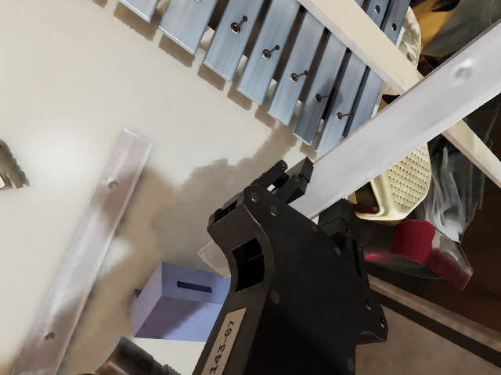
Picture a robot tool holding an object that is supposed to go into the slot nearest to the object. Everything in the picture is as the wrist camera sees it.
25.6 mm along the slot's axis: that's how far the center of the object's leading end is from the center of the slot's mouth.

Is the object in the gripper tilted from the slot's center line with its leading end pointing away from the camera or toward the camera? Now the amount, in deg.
Away, 8°
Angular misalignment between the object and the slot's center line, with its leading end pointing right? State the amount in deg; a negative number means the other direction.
-15
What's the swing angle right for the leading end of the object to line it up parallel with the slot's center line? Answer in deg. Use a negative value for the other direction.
15
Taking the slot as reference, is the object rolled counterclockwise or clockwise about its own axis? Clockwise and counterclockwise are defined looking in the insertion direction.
Clockwise
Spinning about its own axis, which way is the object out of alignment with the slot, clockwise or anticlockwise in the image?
It's out clockwise.
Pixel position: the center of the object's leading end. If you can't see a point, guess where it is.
(210, 266)
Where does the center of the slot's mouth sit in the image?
(195, 287)
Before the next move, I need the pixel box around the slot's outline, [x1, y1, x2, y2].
[176, 280, 212, 293]
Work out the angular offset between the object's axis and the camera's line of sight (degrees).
48°
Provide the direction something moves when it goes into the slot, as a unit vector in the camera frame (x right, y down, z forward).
[-0.54, 0.79, 0.28]
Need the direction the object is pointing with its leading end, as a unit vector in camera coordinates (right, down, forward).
[-0.70, 0.58, 0.41]
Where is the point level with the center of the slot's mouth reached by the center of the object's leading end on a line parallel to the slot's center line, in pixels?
(195, 287)
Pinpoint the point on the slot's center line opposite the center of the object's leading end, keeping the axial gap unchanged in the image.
(210, 265)
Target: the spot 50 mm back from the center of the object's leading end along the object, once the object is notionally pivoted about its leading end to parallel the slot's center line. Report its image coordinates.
(243, 219)
